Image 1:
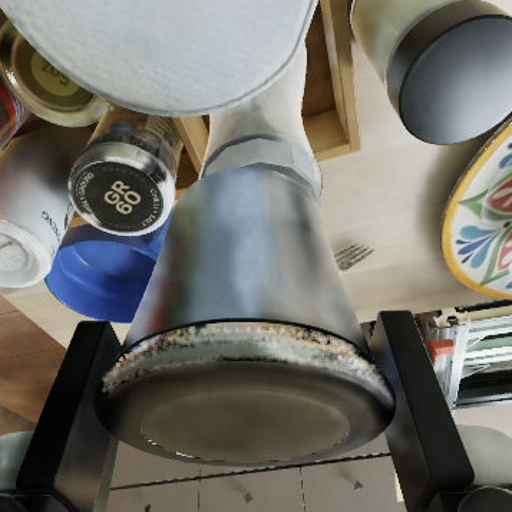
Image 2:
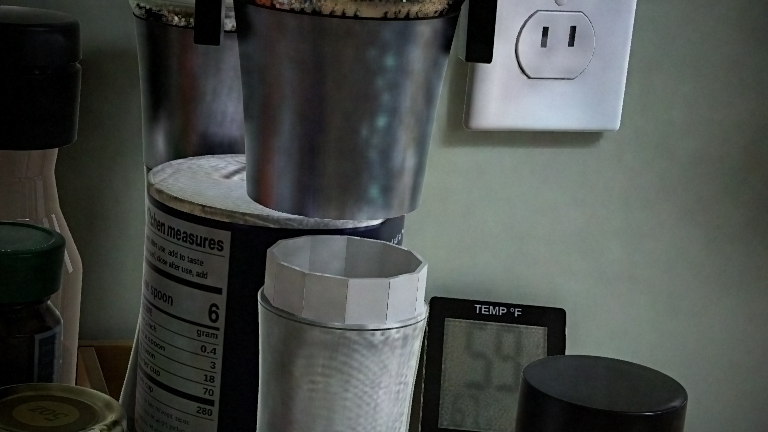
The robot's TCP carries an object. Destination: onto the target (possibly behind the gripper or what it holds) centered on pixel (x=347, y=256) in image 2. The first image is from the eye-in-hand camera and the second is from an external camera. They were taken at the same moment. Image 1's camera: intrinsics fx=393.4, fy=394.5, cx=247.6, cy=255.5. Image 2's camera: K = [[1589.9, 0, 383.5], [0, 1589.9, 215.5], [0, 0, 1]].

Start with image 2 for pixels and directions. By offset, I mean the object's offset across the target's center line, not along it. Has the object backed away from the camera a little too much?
Yes
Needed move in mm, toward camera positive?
5 mm
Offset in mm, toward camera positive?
-5 mm
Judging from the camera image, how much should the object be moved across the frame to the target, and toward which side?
5 mm toward the right
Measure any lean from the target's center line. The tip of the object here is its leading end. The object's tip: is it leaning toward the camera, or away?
away
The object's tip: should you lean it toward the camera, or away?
toward
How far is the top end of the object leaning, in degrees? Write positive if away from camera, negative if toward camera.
-2°
